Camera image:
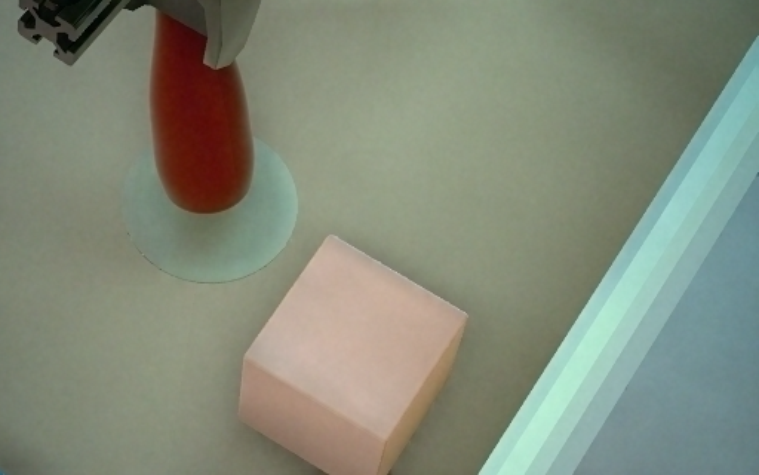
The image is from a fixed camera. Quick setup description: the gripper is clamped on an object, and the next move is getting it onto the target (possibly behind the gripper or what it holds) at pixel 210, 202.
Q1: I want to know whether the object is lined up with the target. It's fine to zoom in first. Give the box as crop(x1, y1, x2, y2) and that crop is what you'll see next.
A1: crop(70, 30, 430, 390)
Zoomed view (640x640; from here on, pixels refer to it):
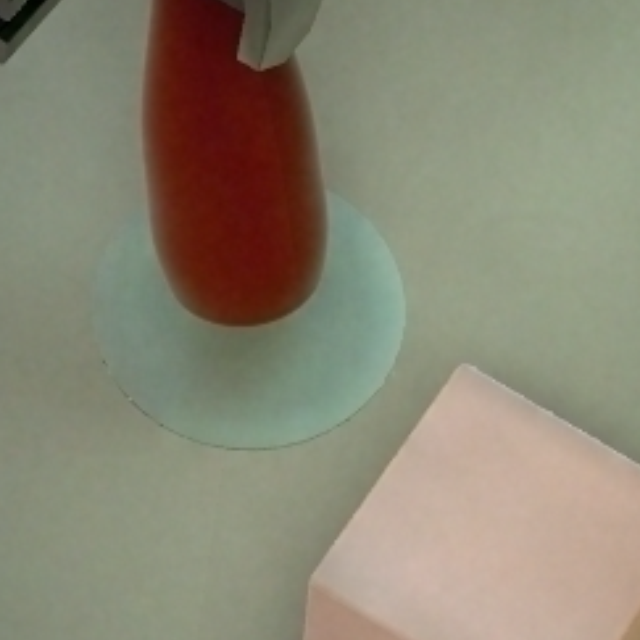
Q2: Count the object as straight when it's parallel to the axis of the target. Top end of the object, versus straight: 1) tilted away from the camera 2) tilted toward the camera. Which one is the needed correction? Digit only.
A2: 2
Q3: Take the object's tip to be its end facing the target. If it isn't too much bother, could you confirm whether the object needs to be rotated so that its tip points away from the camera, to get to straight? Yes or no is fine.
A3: Yes
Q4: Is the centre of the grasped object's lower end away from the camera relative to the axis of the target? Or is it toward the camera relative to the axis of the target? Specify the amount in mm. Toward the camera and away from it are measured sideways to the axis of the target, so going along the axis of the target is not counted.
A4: Away, 0.1 mm
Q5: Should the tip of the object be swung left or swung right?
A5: It should be swung left.
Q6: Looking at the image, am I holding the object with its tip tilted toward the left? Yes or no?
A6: No
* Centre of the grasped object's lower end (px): (245, 271)
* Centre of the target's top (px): (249, 305)
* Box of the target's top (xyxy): [92, 168, 405, 447]
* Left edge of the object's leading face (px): (165, 273)
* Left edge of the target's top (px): (91, 297)
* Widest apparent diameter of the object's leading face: 162 px
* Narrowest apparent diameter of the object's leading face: 119 px
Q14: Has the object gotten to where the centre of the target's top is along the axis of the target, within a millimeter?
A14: No
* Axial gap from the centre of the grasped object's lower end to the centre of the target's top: 8.0 mm
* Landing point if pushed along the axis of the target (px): (244, 305)
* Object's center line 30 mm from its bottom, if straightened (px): (252, 133)
